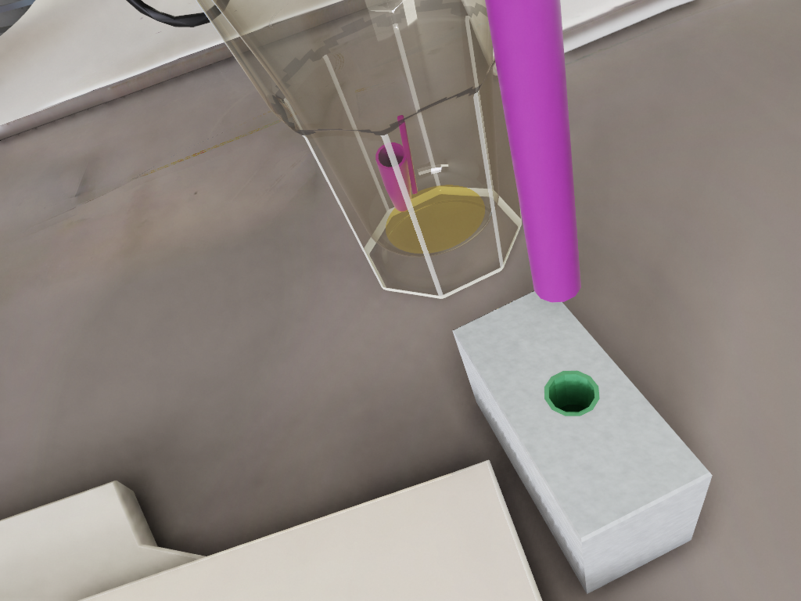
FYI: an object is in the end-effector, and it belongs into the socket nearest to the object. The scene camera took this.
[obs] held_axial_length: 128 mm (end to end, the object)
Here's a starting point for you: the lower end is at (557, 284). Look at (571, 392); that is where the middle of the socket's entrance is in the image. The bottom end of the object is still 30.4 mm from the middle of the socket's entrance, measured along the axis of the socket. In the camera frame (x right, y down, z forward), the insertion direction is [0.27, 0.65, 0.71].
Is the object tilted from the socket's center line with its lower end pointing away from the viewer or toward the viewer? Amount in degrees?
away, 1 degree
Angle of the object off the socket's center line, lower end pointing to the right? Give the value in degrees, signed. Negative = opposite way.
1
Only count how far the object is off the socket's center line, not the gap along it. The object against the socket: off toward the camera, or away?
away
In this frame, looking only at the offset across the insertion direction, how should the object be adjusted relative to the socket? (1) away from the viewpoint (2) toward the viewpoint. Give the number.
2
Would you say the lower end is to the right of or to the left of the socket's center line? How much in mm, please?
left, 0.7 mm
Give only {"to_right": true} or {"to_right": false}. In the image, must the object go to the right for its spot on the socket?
{"to_right": true}
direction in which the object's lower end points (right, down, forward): [0.29, 0.63, 0.72]
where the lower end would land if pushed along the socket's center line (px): (566, 375)
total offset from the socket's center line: 4.7 mm
